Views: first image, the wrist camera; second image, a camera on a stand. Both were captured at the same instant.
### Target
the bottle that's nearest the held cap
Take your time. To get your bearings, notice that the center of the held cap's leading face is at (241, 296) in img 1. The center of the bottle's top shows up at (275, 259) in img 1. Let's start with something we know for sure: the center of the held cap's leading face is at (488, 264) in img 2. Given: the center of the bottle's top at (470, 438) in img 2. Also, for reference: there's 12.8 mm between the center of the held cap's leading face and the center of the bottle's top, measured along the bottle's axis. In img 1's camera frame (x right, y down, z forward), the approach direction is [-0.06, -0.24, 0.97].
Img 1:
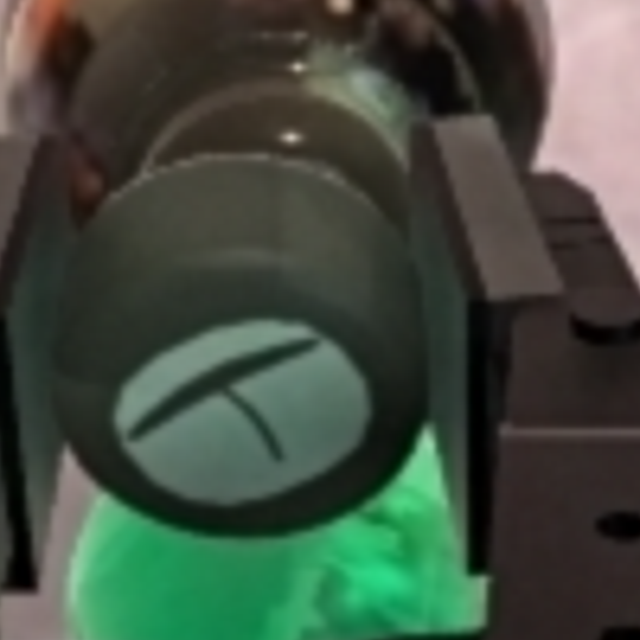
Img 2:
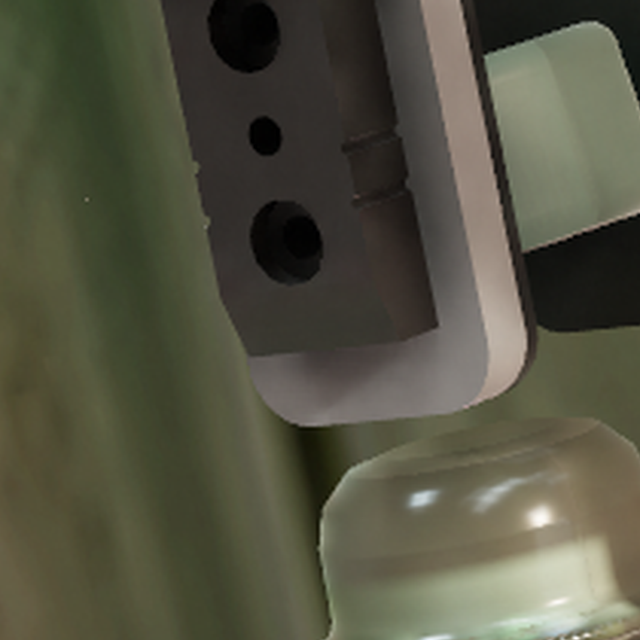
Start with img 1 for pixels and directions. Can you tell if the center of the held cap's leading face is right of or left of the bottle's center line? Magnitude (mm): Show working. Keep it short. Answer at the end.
Leading end at (241, 296), bottle at (275, 259)
Gap along the axis ≈ 12.8 mm
Pushed straight on, it lands at (240, 230)
Its miss has a component of 33.5 px left
Scale that way ≈ 11.3 px/mm
Offset = 33.5 / 11.3 = 3.0 mm
=> 3.0 mm left
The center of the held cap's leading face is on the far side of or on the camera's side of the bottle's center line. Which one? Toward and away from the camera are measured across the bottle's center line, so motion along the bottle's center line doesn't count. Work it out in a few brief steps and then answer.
Img 1: leading end at (241, 296), bottle at (275, 259)
Img 2: leading end at (488, 264), bottle at (470, 438)
Let g be the gap along the axis, d the offset away from img 1's camera, and s the offset to the right in img 1
s ≈ -3.0 mm
In img 1 it looks 2.9 mm out along the axis: 0.44 g + 0.9 d + 0.02 s = 2.9
In img 2 it looks 12.8 mm out along the axis: 0.99 g + 0.07 d - 0.09 s = 12.8
Solving: g = 12.9 mm, d = -3.0 mm
=> camera's side
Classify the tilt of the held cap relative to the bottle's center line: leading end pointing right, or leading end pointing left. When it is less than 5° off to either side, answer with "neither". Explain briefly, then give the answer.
Leading end at (241, 296)
10 mm back along its center line: (243, 371)
If it were straight, that would be at (242, 355)
The difference has a component of 0.9 px right
At about 12.97 px/mm, that's 0.9 / 12.97 = 0.1 mm
Its back end leans asin(0.1 / 10) = 1° that way, so its leading end points left
=> neither
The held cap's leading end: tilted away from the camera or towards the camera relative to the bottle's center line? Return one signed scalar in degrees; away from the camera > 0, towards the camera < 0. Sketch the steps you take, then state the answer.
If it were straight, the held cap would be seen about 27° from end-on
It's seen about 36° from end-on
Its back end leans 36 - 27 = 9° away from the camera, so its leading end points towards the camera
=> -9
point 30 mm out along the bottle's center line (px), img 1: (284, 435)
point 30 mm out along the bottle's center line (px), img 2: (390, 56)
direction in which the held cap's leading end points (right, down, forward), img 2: [0.33, 0.94, -0.02]
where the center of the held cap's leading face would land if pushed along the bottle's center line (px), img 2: (522, 426)
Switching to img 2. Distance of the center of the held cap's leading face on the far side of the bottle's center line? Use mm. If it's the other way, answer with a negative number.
0.6
